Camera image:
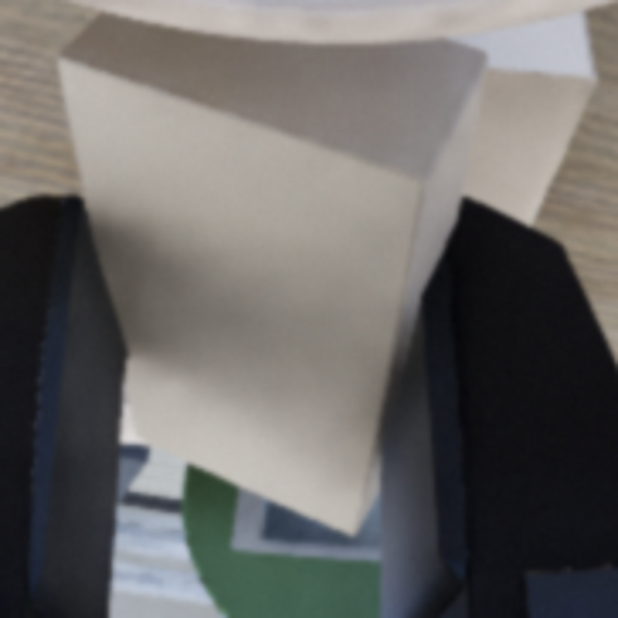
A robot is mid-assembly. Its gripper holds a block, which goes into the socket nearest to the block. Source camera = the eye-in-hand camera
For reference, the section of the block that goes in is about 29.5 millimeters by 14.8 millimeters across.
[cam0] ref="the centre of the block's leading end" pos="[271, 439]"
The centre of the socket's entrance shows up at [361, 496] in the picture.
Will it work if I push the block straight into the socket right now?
Not yet. Swing the block's back end 11.6° down in the image, pivoting on its leading end. Twist it 21.3° counterclockwise, as seen from its back end. Move the block 14 mm right. Then guide it straight in.
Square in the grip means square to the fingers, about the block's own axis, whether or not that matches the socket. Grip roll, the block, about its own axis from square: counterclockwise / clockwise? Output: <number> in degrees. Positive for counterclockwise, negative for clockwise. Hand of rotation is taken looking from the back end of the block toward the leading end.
-25.9
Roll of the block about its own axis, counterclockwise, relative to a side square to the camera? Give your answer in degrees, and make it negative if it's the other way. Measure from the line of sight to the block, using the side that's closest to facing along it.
-26.5
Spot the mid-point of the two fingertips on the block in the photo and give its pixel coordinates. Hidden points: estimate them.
[261, 268]
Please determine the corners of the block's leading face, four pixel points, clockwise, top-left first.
[195, 349], [406, 437], [356, 538], [135, 438]
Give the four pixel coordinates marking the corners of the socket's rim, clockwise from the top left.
[267, 439], [461, 451], [457, 552], [257, 539]
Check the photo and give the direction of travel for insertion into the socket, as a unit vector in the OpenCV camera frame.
[0.09, 0.56, 0.83]
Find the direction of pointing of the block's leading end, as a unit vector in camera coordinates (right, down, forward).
[0.06, 0.71, 0.70]
